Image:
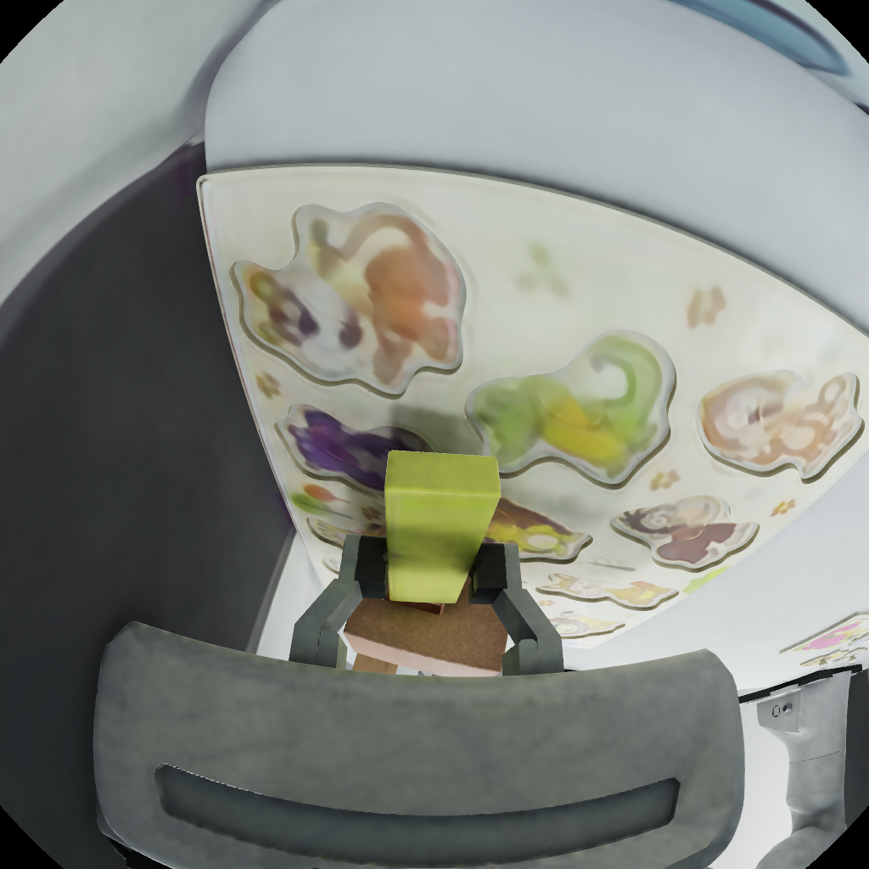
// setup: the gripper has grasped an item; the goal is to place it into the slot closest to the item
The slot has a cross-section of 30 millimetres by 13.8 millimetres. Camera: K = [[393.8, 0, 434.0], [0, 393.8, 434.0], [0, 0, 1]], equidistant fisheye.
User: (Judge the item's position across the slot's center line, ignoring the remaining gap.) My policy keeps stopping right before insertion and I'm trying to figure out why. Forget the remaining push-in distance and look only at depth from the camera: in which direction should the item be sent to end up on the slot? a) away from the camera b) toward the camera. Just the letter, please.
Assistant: b

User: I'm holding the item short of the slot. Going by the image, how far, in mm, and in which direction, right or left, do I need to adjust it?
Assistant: 4 mm, left

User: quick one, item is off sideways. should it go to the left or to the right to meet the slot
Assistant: to the left

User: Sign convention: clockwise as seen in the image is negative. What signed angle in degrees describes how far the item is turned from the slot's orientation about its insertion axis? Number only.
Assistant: 13.1

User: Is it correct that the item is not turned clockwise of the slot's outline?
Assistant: Yes

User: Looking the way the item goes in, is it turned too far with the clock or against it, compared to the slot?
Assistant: Against it
